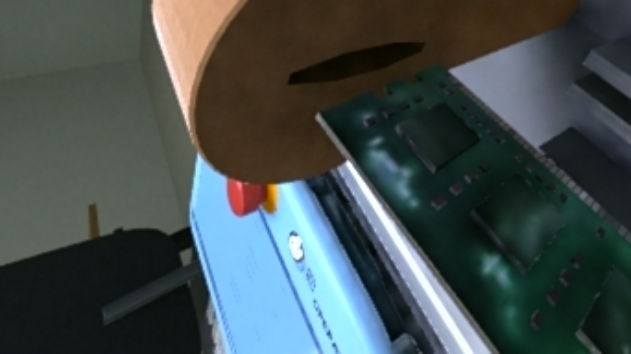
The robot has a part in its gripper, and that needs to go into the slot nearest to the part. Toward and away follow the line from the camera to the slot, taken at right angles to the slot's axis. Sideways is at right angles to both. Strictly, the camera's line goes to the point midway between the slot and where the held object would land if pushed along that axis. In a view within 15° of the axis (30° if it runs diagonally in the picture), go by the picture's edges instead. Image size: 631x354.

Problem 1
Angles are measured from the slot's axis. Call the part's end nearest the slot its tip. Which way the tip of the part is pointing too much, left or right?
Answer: It points too much to the left.

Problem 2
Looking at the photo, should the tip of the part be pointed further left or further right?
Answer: It should be pointed further right.

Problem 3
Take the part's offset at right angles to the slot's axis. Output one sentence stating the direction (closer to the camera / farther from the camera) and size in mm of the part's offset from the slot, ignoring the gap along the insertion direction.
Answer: The part is 3.3 mm closer to the camera.

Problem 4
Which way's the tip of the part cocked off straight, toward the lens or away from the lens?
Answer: Toward

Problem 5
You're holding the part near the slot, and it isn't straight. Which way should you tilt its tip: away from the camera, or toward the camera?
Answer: away

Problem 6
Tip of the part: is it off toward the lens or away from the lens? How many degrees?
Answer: Toward the lens, 4°
